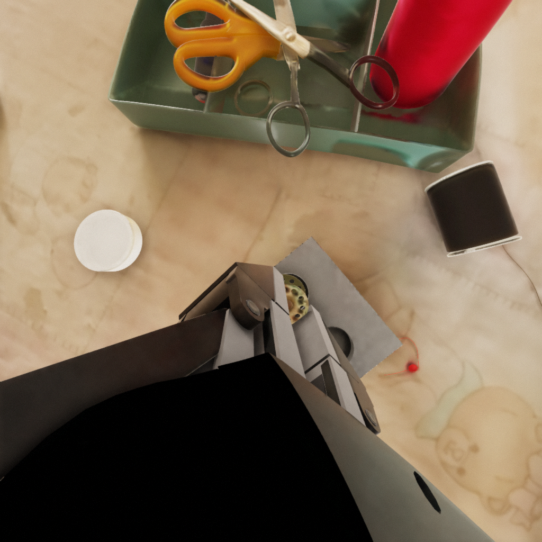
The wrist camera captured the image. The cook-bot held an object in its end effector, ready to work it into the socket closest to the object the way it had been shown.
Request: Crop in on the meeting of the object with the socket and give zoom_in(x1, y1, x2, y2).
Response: zoom_in(220, 230, 320, 330)
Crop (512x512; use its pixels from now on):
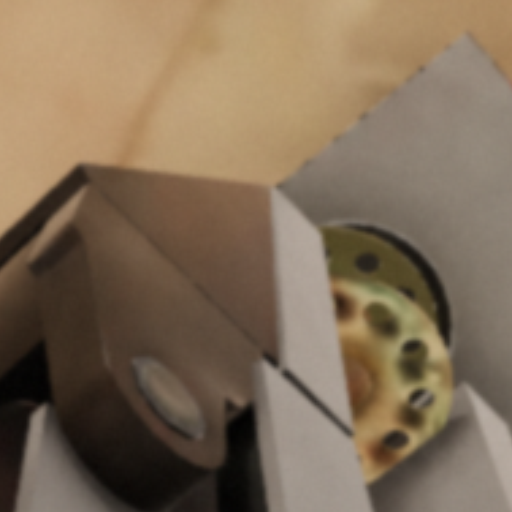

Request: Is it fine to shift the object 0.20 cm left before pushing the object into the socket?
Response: No. That move goes the wrong way. Swing the object's back end 25° up in the image, pivoting on its leading end. Shift the object 0.20 cm right. Then slide it straight in.

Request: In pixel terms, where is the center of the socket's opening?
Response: [352, 323]

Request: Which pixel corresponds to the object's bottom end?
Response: [330, 326]

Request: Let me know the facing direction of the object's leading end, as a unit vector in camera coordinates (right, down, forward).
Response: [0.05, -0.36, 0.93]

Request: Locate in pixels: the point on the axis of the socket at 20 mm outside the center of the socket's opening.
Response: [351, 329]

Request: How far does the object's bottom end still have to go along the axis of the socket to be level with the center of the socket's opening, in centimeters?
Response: Can't tell exactly from nearly end-on: probably 1.50 to 3.00 cm. A look from the side would help.

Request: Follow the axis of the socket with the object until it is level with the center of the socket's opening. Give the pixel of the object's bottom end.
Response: [334, 322]
